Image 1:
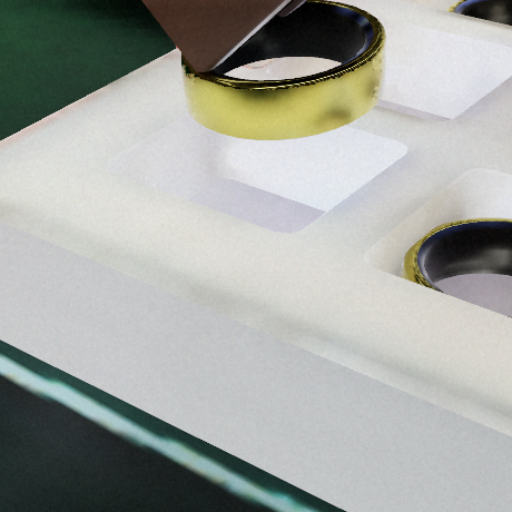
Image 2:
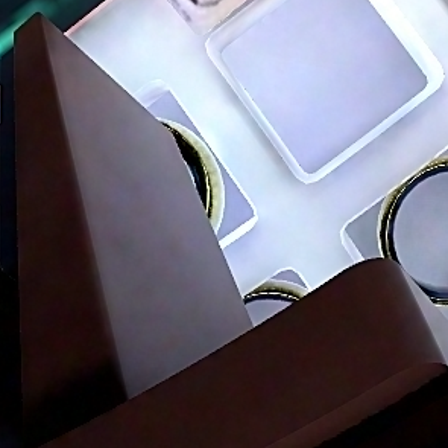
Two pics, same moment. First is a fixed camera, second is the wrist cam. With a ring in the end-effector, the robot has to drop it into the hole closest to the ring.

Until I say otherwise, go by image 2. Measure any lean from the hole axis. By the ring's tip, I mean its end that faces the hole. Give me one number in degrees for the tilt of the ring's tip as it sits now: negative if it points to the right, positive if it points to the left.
-7°
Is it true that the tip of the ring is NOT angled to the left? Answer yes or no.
yes
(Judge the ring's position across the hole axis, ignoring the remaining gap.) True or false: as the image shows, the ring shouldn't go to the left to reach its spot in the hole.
False
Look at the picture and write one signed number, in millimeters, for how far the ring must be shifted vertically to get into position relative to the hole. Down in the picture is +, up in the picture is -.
+0.6 mm
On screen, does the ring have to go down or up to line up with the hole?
Down
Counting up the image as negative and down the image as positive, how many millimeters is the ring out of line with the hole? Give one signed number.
-0.6 mm
